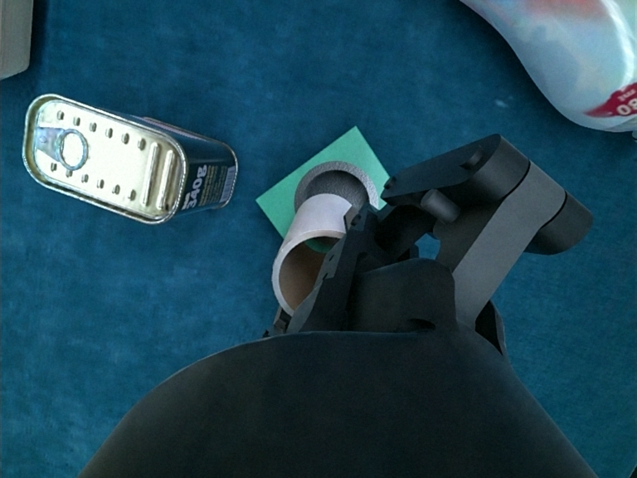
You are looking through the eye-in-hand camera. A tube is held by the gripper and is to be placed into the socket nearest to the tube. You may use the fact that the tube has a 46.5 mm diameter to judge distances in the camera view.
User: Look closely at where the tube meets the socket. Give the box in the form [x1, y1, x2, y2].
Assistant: [220, 140, 410, 330]
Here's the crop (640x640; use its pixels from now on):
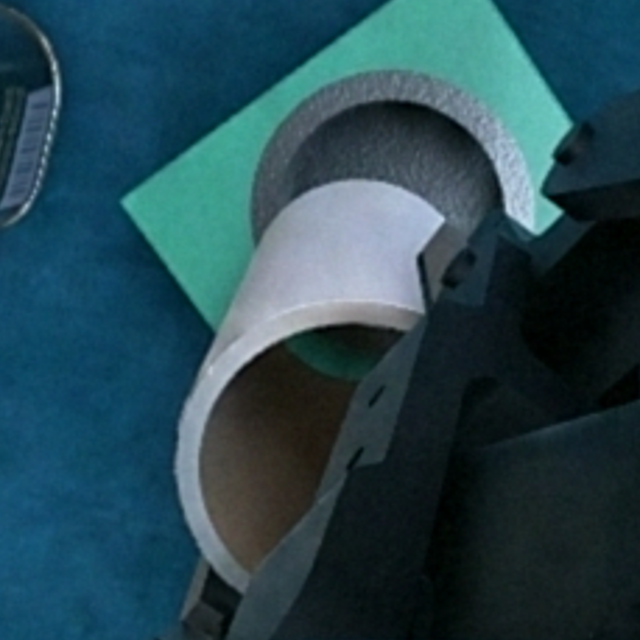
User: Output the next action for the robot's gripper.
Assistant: Tilt the tube's back end 3 deg left and 4 deg up in the image, pivoting on its leading end. Move the tube 6 mm right and 15 mm up in the image. Then push it straight in.
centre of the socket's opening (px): x=390, y=216
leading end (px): x=360, y=289
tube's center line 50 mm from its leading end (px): x=358, y=362
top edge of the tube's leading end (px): x=360, y=179
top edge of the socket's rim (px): x=392, y=98
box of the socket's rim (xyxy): [277, 99, 505, 328]
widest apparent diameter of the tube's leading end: 219 px
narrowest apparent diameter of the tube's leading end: 212 px
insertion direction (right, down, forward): [0.09, -0.21, 0.97]
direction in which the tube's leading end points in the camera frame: [0.03, -0.28, 0.96]
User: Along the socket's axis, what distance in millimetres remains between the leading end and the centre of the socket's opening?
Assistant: Hard to tell when looking along the axis: about 0 to 9 mm. A side view would settle it.
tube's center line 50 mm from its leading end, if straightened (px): x=341, y=340
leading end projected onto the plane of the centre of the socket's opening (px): x=361, y=284
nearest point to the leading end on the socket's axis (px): x=389, y=219
